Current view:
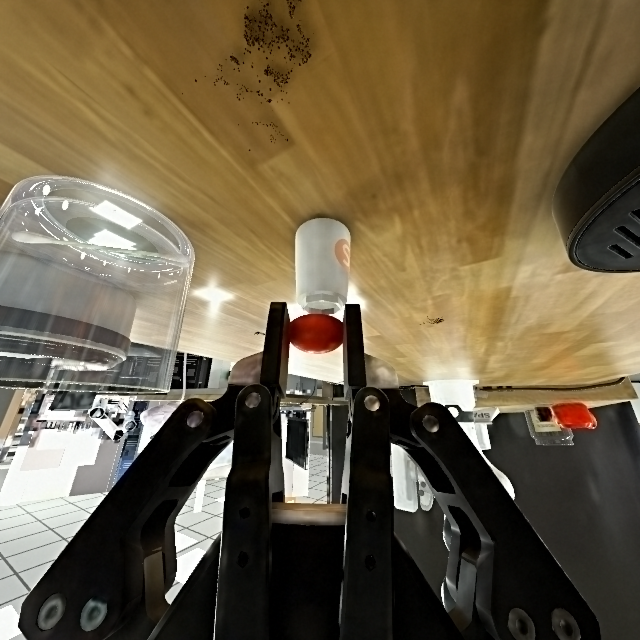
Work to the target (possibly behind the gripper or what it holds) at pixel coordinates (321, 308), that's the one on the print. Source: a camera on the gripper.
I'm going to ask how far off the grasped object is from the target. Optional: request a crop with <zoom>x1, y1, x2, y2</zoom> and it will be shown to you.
<zoom>240, 260, 360, 380</zoom>
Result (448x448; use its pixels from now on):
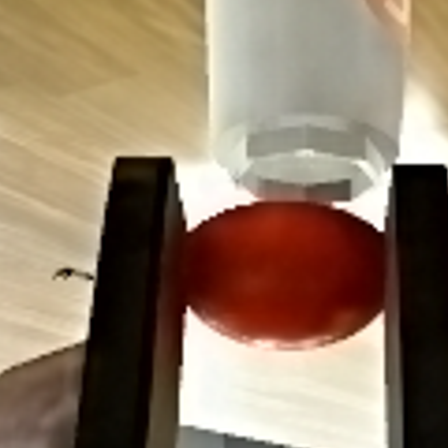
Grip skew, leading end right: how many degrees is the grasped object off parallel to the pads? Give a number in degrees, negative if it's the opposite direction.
0
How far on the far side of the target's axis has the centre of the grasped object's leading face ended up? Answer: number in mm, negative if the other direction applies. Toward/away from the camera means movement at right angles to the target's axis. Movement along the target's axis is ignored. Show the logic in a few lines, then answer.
Leading end at [286, 260], target at [305, 182]
Gap along the axis ≈ 15.1 mm
Pushed straight on, it lands at [288, 158]
Its miss has a component of 24.1 px to the near side
Scale that way ≈ 2.68 px/mm
Offset = 24.1 / 2.68 = 9.0 mm
=> -9.0
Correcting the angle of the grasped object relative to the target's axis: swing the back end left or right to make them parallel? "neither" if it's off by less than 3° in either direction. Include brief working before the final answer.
Leading end at [286, 260]
10 mm back along its center line: [285, 326]
If it were straight, that would be at [284, 333]
The difference has a component of 0.2 px right
At about 7.66 px/mm, that's 0.2 / 7.66 = 0.0 mm
Its back end leans asin(0.0 / 10) = 0° that way
=> neither
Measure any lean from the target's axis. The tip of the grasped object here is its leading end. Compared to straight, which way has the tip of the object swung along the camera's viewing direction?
Away from the camera
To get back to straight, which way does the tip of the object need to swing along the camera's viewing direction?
Toward the camera
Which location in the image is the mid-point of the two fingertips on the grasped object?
[286, 204]
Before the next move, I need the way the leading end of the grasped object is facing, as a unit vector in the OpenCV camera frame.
[0.01, -0.83, 0.56]
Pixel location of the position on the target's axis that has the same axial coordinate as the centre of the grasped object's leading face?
[303, 279]
